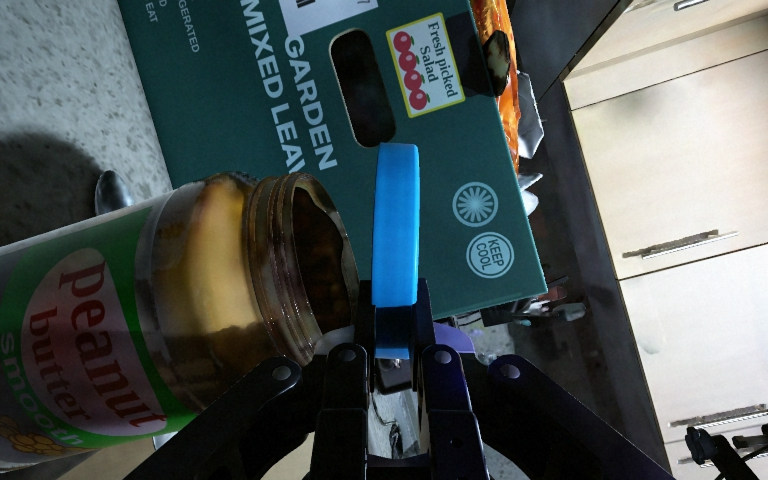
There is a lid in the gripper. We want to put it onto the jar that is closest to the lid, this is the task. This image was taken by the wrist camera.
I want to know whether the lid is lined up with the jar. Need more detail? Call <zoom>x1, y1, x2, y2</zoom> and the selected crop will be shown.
<zoom>170, 60, 580, 470</zoom>
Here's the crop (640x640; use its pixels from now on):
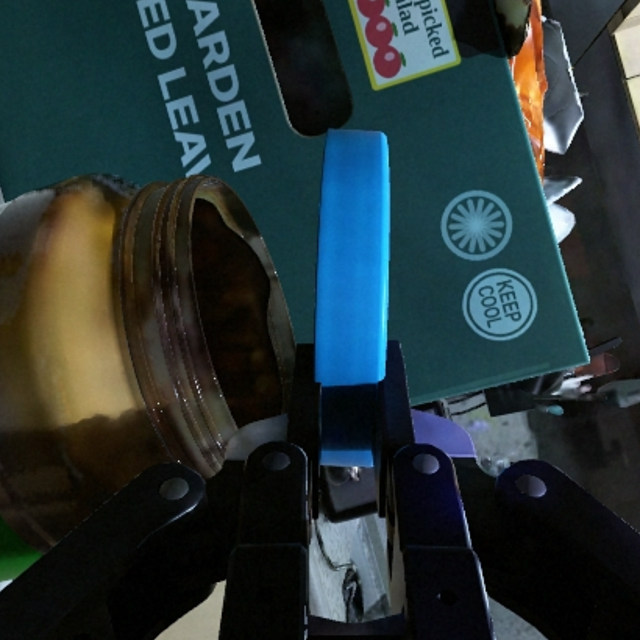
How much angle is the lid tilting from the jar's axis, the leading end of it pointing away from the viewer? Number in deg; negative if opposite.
-7
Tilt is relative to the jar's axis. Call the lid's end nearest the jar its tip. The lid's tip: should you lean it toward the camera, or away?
away
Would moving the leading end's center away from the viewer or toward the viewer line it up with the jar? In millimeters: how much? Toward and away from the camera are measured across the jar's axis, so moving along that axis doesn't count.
toward, 10.6 mm
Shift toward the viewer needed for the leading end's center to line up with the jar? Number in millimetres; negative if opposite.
10.6
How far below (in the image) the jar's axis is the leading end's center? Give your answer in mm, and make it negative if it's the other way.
-1.9
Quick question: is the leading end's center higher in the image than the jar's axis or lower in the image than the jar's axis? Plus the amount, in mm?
higher, 1.9 mm
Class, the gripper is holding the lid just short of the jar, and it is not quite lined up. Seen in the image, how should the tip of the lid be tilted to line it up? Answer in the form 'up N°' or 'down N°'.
down 17°
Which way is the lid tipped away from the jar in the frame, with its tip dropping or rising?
rising
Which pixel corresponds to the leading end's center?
(324, 295)
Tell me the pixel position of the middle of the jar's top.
(255, 321)
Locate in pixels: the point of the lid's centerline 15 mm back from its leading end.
(376, 297)
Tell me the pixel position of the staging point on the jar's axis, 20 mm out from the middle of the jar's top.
(323, 302)
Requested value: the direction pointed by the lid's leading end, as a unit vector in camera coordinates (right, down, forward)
[-1.00, -0.03, 0.03]
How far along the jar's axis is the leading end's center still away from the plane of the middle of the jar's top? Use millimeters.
18.9 mm
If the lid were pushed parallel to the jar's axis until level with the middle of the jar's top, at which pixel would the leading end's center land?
(263, 312)
